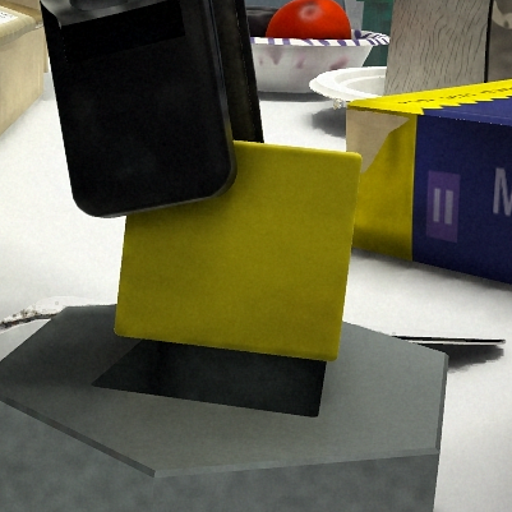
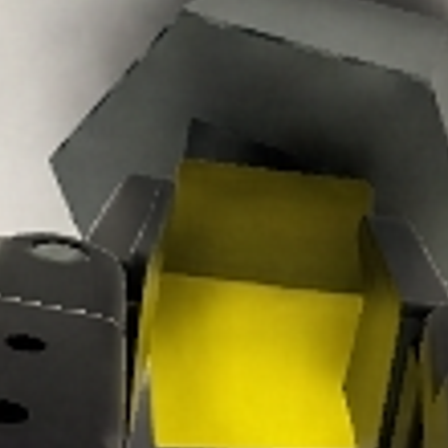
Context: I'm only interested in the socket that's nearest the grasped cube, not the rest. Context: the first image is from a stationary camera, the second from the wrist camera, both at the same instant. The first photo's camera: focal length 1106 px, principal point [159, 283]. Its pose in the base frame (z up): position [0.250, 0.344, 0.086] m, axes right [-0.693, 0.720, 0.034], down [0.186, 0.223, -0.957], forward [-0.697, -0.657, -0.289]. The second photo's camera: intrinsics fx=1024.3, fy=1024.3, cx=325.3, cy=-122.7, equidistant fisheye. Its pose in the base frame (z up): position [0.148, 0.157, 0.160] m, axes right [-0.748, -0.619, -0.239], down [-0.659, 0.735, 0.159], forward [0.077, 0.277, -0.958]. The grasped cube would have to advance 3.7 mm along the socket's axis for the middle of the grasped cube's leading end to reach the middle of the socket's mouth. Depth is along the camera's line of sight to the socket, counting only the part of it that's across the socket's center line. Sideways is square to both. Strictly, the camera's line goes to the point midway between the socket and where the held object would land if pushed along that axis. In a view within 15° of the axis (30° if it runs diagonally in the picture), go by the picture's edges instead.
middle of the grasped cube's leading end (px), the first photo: [228, 336]
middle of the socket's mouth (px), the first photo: [223, 366]
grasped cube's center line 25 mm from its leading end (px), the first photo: [247, 171]
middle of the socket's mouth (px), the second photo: [262, 234]
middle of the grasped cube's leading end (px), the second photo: [273, 252]
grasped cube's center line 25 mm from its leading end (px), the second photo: [258, 356]
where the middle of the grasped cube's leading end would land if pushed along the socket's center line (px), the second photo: [280, 240]
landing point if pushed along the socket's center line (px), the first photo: [227, 359]
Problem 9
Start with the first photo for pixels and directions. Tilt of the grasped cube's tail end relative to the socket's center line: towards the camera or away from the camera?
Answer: away
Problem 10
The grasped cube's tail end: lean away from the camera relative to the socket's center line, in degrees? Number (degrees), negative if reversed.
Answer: +12
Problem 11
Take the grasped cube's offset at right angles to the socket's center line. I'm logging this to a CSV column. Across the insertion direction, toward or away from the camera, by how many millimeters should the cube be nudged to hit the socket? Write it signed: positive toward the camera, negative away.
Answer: 3
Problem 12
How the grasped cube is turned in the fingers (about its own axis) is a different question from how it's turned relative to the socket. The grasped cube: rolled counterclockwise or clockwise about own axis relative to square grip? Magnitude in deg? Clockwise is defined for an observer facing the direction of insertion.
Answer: counterclockwise, 8°
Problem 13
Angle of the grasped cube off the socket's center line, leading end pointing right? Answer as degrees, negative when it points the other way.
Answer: -3
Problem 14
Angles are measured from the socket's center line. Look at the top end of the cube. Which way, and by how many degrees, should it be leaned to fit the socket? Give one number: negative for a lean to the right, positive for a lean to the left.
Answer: +3°
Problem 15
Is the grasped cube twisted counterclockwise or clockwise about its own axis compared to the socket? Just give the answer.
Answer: counterclockwise
